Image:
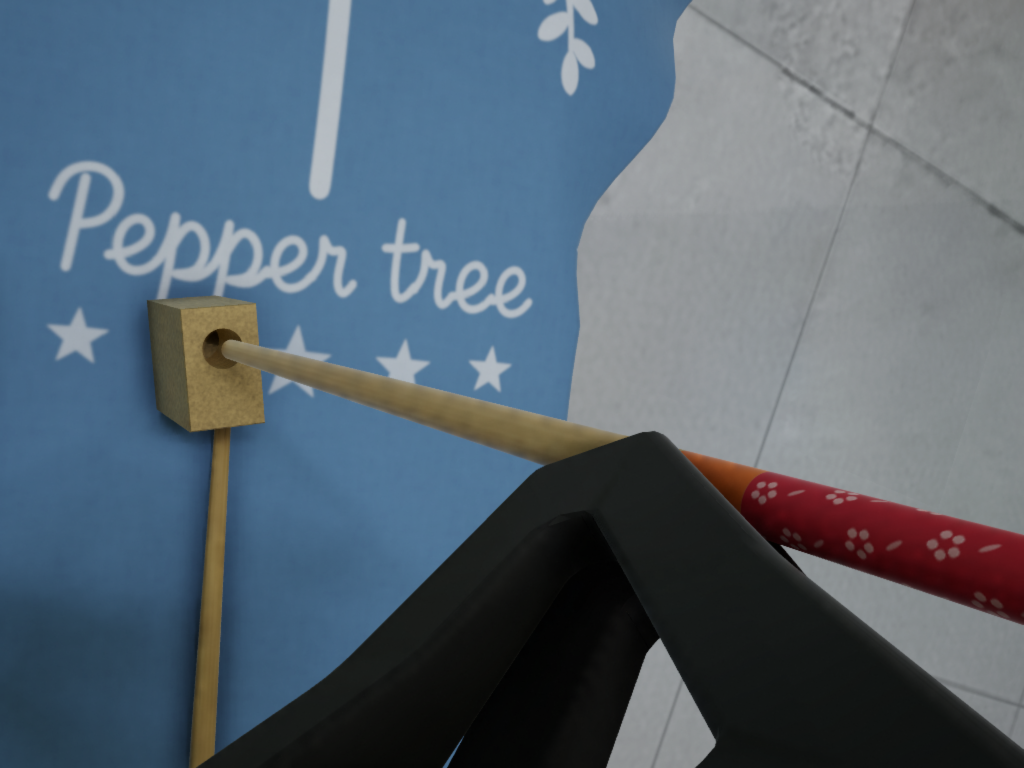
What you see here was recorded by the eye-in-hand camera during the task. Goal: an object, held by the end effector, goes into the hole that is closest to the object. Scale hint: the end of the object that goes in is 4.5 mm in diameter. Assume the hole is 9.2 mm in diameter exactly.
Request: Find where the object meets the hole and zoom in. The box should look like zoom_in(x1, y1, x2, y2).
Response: zoom_in(150, 280, 280, 410)
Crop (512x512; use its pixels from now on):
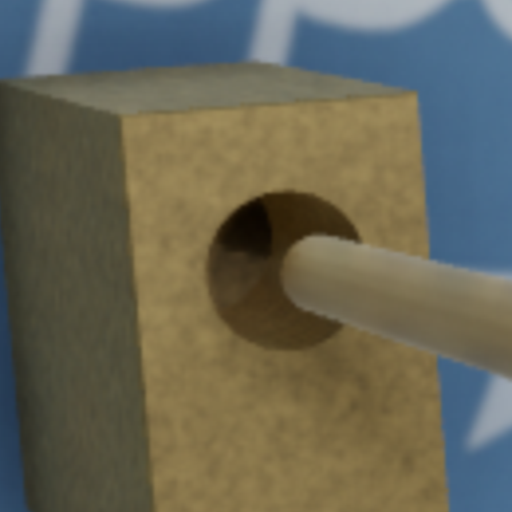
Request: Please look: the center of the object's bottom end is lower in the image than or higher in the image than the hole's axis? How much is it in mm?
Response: 1 mm higher
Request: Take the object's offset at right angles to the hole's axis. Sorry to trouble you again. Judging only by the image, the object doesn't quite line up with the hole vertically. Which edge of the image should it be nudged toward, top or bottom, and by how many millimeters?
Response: Bottom, 1 mm
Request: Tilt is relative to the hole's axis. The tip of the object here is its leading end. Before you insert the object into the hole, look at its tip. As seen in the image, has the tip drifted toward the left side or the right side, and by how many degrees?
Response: The left side, 2 degrees
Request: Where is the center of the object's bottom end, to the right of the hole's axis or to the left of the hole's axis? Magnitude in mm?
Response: 2 mm left
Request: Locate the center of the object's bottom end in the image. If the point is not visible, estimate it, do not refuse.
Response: (316, 272)
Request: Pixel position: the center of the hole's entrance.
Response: (287, 271)
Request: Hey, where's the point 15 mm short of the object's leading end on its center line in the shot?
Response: (401, 297)
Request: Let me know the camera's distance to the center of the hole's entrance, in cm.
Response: 25.7 cm
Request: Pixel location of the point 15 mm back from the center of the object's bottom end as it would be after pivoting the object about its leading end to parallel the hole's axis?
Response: (390, 298)
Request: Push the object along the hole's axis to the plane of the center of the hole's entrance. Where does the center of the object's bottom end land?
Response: (257, 252)
